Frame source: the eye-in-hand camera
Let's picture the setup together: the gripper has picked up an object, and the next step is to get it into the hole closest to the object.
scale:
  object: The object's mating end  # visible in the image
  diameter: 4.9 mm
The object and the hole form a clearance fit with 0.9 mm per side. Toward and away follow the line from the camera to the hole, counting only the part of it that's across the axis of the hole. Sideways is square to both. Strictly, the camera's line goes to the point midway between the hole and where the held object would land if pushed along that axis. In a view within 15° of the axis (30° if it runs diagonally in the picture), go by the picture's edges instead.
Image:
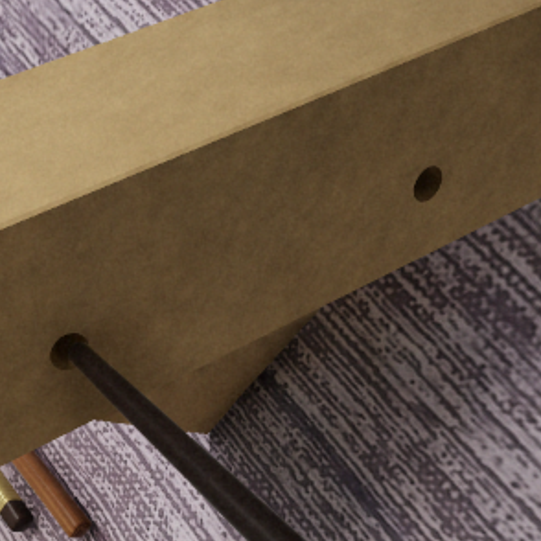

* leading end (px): (75,350)
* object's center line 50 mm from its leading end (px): (273,538)
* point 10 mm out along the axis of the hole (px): (98,385)
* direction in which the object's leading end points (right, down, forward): [-0.60, -0.55, 0.58]
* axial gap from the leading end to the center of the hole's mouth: 1.3 mm
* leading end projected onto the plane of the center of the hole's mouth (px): (72,346)
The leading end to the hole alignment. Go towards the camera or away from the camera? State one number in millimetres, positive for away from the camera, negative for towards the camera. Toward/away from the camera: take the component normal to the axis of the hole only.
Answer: 0.5
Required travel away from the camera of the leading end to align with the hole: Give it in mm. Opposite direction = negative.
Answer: 0.5
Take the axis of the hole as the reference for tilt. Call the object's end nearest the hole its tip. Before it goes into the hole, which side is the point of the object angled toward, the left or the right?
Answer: It's angled toward the left.
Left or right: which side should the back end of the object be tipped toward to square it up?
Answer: Left
